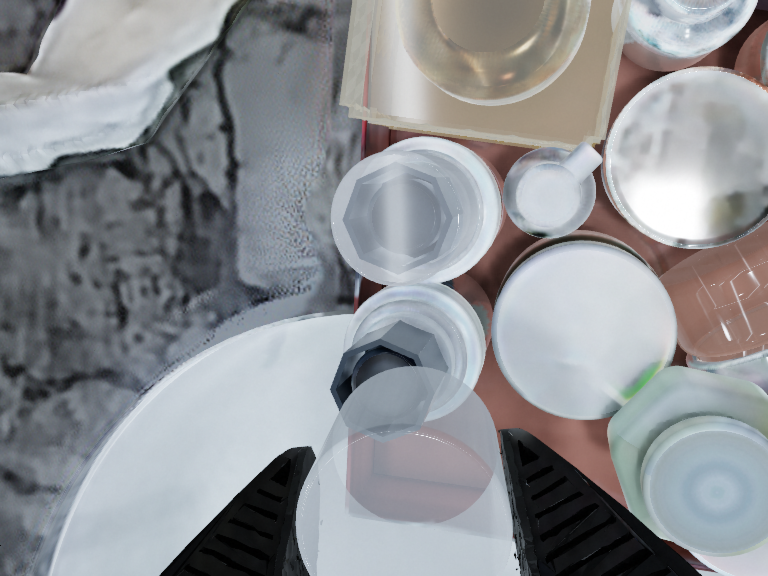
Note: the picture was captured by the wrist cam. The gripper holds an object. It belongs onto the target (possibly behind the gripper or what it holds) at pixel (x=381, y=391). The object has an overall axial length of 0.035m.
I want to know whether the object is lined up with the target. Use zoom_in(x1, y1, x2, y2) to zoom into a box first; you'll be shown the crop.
zoom_in(230, 216, 590, 576)
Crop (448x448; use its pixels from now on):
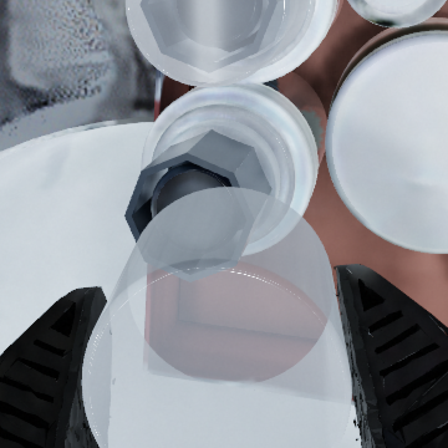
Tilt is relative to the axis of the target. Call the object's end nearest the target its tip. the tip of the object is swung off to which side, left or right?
left
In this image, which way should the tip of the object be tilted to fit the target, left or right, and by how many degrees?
Right, 7.6 degrees
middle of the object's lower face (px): [229, 287]
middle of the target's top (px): [188, 218]
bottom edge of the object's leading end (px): [228, 385]
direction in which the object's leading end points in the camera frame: [0.09, -0.13, 0.99]
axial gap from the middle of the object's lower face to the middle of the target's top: 37.4 mm
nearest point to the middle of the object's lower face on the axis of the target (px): [135, 285]
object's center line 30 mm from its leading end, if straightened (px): [184, 374]
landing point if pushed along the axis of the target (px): [264, 219]
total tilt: 7.6°
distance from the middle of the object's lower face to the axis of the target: 14.9 mm
